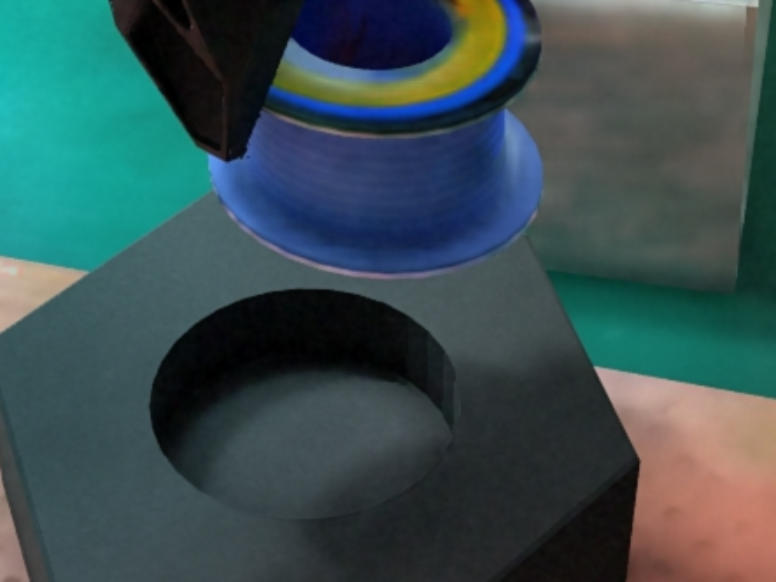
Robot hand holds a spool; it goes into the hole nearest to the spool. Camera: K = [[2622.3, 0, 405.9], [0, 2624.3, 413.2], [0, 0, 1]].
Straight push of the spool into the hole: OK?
Not yet. Tilt the spool's upper end 4° left and 5° toward the camera, pivoting on its bottom. Shift the spool 10 mm left and 2 mm away from the camera. Then slide it straight in.
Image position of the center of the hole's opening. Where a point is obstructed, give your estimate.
(305, 399)
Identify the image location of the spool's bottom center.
(376, 171)
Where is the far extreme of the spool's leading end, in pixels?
(372, 73)
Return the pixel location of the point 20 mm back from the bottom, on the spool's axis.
(389, 39)
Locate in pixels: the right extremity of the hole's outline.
(463, 398)
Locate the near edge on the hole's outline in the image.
(304, 519)
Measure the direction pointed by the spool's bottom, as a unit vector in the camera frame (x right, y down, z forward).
[-0.09, 0.74, 0.66]
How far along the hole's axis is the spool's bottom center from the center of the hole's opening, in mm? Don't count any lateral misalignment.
44 mm
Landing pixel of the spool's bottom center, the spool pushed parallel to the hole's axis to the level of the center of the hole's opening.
(374, 407)
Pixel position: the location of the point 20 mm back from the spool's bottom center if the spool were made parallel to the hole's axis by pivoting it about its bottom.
(377, 48)
